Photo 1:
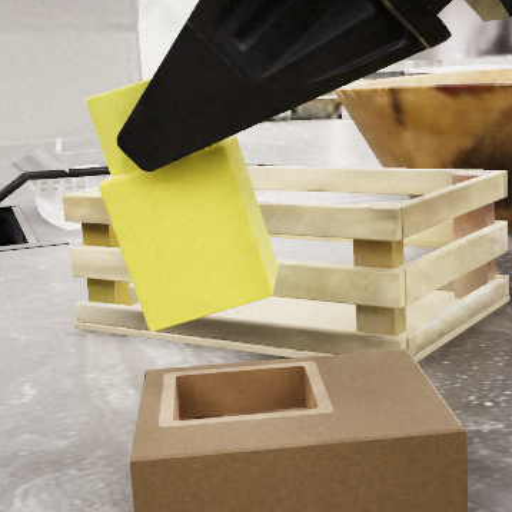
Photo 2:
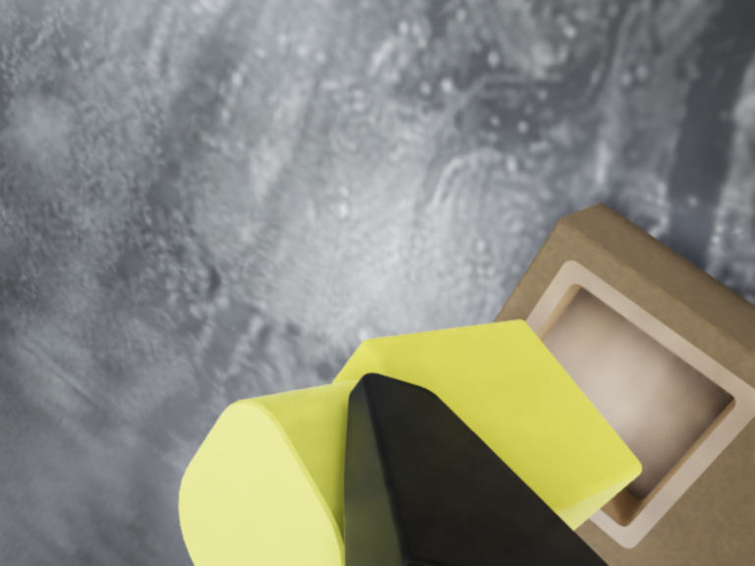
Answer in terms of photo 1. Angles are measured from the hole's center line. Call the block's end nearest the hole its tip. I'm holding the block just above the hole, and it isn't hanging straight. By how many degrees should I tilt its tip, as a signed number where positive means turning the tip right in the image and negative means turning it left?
-14°
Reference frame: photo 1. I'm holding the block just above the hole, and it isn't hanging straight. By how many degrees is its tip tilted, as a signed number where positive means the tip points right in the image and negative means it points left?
14°
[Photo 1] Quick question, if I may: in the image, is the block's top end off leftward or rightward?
It is off 14° leftward.
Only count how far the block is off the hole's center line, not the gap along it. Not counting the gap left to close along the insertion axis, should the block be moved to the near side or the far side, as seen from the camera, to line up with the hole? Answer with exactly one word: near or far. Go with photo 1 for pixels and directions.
far
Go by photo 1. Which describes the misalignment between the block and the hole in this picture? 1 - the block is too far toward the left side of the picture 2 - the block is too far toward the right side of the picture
1
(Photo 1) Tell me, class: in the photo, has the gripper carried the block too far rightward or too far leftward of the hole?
It has carried it too far leftward.
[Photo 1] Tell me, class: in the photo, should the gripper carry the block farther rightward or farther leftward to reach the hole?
It should carry it farther rightward.
